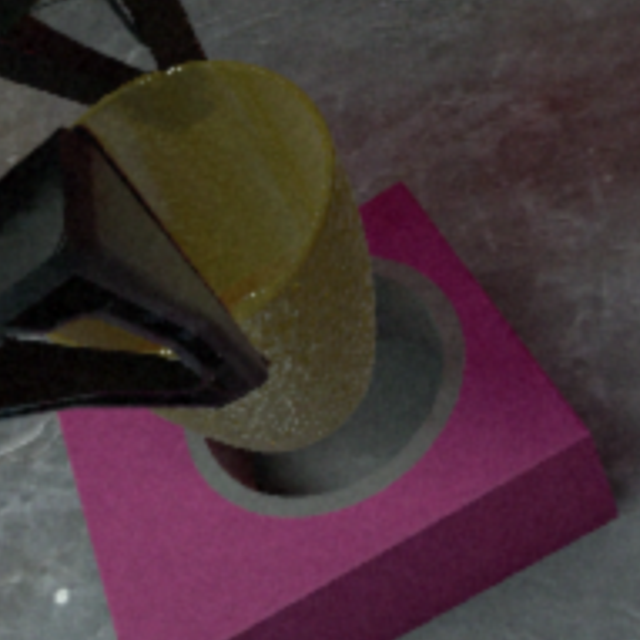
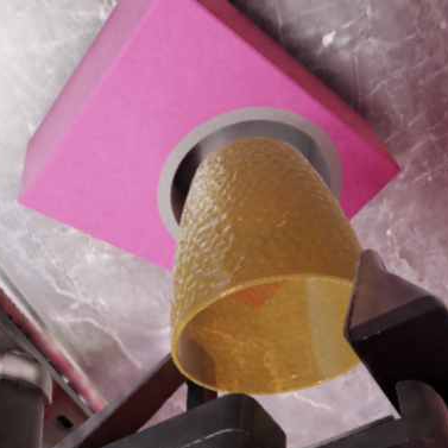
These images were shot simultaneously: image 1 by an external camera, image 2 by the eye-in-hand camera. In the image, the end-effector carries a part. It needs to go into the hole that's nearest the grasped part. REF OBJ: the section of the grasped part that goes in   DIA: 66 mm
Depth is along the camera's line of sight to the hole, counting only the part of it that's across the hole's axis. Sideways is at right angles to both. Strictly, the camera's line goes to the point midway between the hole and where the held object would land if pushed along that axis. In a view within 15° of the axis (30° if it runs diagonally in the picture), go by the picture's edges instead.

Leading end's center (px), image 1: (285, 367)
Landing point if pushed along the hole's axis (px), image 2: (251, 179)
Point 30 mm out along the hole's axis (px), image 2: (267, 238)
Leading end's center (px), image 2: (252, 184)
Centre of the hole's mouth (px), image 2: (253, 195)
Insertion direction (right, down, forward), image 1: [0.43, 0.50, 0.75]
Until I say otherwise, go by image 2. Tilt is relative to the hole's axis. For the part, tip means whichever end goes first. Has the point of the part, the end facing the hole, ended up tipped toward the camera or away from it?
Toward the camera
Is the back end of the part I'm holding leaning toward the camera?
No.
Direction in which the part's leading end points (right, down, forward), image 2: [-0.16, -0.78, 0.60]
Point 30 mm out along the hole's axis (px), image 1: (270, 315)
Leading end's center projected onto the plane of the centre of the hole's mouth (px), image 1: (290, 374)
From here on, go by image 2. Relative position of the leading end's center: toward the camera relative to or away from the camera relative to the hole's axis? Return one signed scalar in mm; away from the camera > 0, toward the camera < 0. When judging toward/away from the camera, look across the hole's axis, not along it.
-8
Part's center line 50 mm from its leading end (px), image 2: (269, 276)
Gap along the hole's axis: 4 mm
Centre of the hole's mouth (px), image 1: (316, 377)
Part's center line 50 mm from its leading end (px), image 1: (216, 274)
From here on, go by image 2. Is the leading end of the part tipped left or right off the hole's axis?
Right
